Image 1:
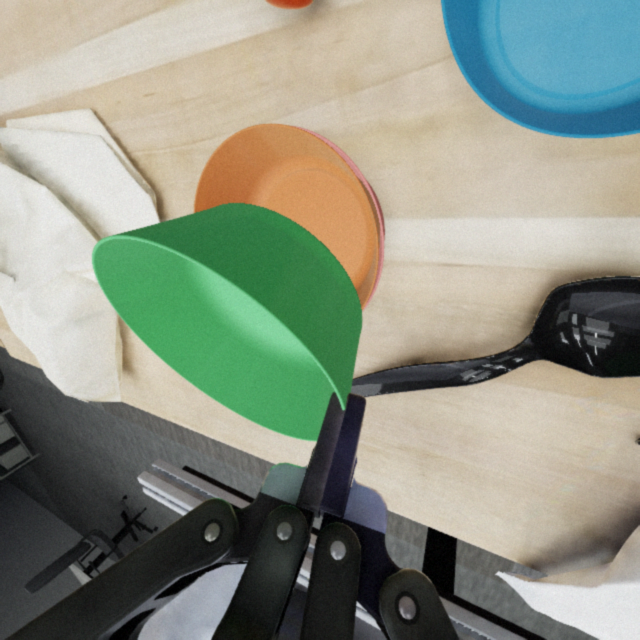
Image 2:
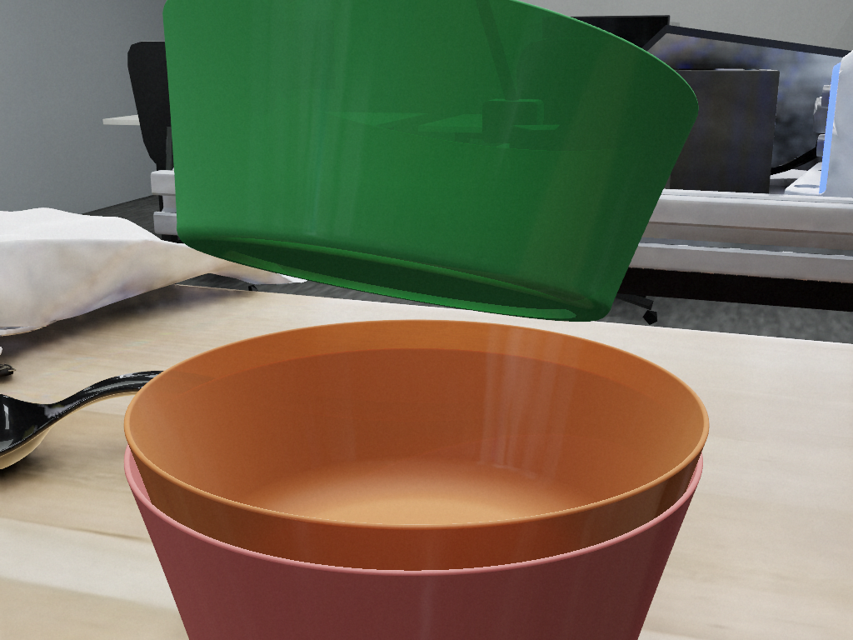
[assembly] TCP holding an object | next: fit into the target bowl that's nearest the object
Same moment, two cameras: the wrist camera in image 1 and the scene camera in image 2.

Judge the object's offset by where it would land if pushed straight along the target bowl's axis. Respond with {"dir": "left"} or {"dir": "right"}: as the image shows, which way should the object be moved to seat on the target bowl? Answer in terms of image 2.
{"dir": "right"}
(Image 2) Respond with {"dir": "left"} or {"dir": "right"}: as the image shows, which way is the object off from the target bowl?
{"dir": "left"}
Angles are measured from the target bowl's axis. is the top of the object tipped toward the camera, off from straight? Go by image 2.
no
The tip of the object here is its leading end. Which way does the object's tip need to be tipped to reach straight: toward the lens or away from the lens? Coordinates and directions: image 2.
Away from the lens, by 18°.
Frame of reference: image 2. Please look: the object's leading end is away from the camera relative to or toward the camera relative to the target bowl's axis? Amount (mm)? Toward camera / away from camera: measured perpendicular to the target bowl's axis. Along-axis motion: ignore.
away, 20.0 mm
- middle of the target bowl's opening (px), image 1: (274, 249)
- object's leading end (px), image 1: (276, 292)
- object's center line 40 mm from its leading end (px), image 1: (227, 348)
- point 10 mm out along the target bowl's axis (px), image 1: (264, 253)
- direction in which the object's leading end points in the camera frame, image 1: [0.45, -0.68, 0.58]
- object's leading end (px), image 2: (392, 285)
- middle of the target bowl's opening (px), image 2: (417, 398)
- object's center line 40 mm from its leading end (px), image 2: (424, 112)
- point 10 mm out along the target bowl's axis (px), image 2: (417, 353)
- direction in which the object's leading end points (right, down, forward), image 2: [-0.18, 0.98, -0.04]
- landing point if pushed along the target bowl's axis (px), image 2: (392, 369)
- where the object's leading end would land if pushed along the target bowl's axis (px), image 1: (295, 280)
